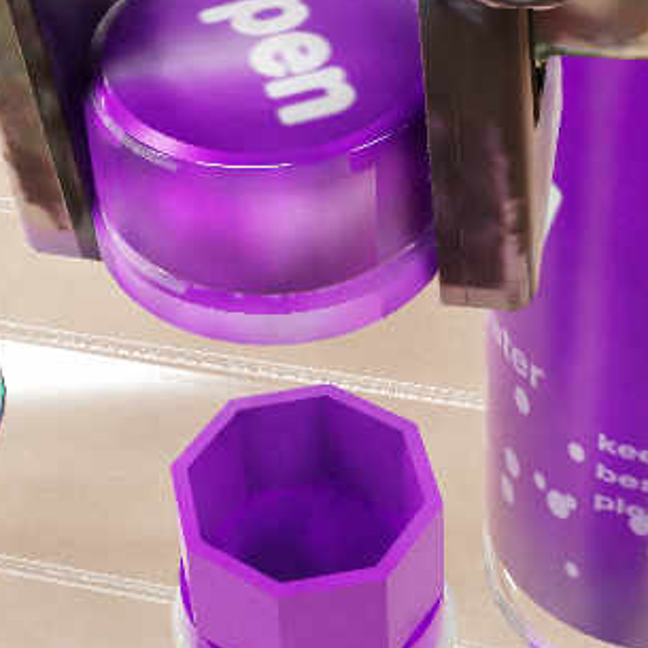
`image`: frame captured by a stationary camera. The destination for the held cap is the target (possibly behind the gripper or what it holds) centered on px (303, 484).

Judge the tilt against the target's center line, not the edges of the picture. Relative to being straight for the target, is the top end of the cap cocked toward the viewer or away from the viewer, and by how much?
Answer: Toward the viewer, 1.6°
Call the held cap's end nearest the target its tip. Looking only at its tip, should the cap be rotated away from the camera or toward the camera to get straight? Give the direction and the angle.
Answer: Toward the camera, 1.6°
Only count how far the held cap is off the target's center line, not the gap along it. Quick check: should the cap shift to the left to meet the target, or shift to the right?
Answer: It should shift to the right.
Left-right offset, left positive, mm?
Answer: 1 mm
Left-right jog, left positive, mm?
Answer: -1 mm
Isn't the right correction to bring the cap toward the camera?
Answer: Yes
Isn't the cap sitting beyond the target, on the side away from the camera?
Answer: Yes
